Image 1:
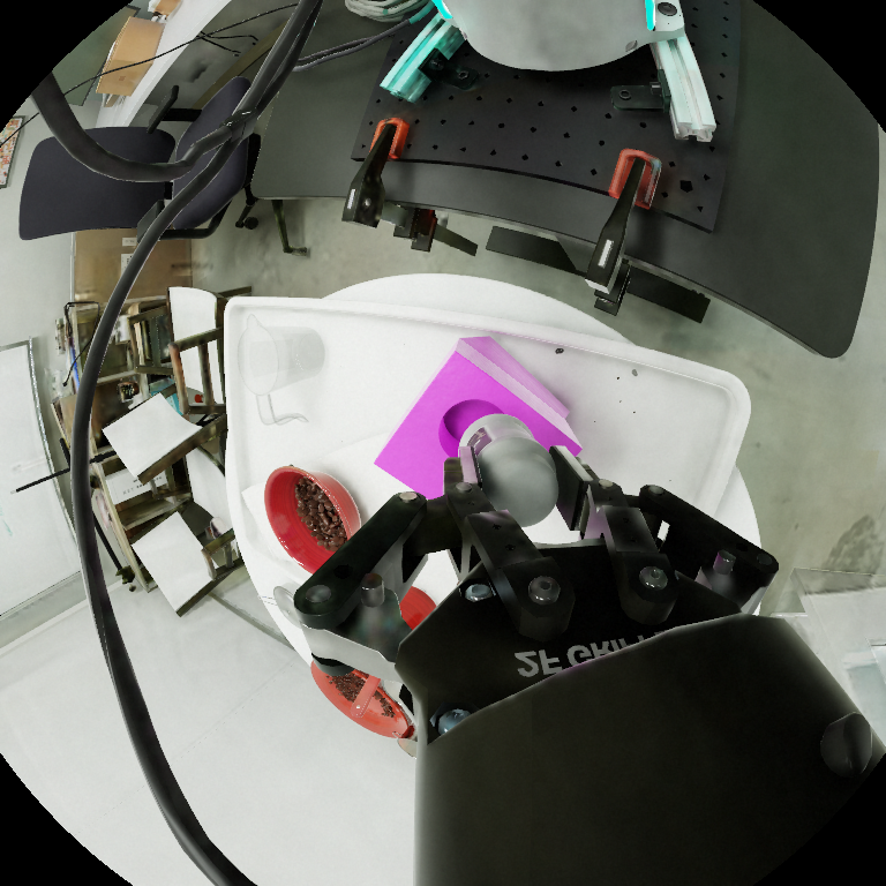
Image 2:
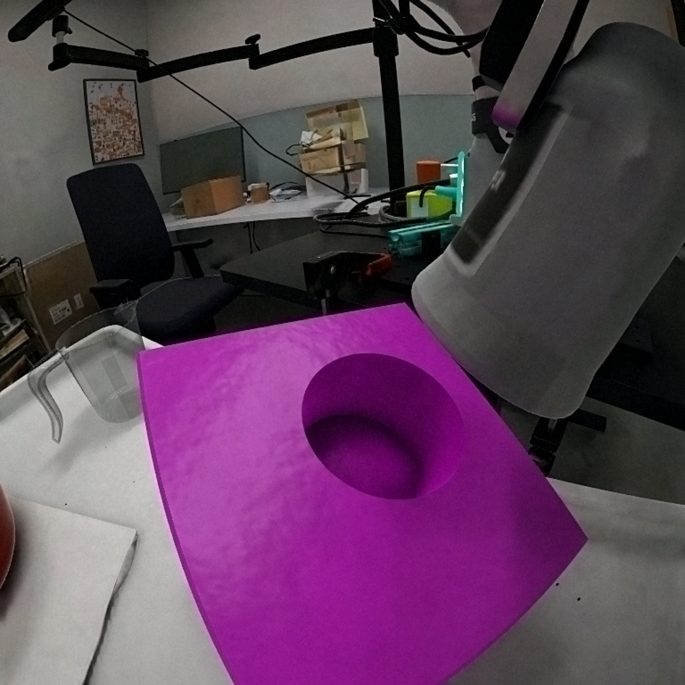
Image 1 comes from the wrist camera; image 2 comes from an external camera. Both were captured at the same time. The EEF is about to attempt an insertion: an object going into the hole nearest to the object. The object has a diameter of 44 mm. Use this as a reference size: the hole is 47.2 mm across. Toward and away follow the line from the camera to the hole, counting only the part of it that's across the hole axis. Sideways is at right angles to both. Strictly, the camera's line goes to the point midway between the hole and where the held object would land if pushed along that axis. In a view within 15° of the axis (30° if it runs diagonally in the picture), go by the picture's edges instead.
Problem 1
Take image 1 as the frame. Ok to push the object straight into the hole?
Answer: Not yet. Tilt the object's rear end 7 degrees left and 11 degrees away from the camera, pivoting on its leading end. Move the object 13.1 mm left and 2.6 mm away from the camera. Then guide it straight in.
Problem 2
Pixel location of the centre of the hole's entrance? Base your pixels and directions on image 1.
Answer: (474, 434)
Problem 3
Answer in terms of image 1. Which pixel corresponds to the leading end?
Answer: (497, 452)
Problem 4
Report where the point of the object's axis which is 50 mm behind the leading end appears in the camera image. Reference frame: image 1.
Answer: (515, 480)
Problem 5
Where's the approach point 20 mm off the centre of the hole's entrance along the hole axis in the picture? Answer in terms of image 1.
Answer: (474, 446)
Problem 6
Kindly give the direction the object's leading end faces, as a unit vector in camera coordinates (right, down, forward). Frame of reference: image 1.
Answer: [-0.01, -0.22, 0.98]
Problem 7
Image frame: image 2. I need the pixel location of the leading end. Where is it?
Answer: (498, 341)
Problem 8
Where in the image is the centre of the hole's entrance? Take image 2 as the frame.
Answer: (388, 417)
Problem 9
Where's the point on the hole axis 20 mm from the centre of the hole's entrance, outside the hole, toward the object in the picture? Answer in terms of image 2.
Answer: (416, 370)
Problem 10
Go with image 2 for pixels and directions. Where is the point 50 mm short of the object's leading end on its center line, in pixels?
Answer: (624, 140)
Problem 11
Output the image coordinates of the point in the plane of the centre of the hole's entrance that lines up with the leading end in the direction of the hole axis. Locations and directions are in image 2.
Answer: (433, 428)
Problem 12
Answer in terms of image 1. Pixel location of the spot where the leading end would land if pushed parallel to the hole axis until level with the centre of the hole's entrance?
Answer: (494, 429)
